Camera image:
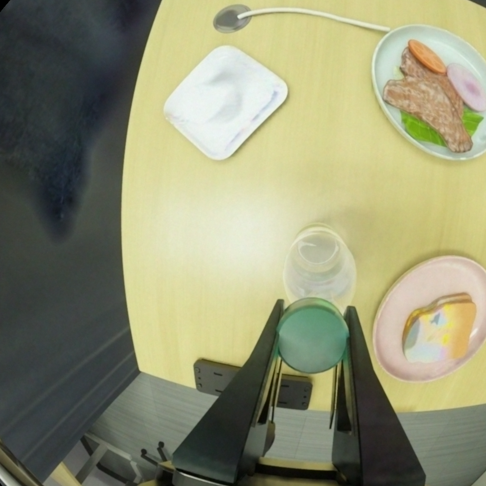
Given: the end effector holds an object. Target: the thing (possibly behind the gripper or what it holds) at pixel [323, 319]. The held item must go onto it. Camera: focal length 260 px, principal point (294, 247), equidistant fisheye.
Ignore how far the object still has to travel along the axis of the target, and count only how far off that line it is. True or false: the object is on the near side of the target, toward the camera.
True
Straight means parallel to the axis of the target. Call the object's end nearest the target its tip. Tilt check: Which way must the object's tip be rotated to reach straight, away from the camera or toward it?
The tip must be rotated 15° toward the camera.
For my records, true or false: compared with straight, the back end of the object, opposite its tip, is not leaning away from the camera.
True
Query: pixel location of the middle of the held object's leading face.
(311, 330)
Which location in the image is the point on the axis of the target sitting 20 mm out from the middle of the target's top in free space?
(324, 338)
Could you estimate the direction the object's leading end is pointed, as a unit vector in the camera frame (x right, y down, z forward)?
[0.04, 0.07, 1.00]
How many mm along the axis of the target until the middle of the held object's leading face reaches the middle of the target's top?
17.1 mm
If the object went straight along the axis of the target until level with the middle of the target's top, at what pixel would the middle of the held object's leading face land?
(311, 314)
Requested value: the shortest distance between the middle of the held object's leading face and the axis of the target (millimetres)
6.6
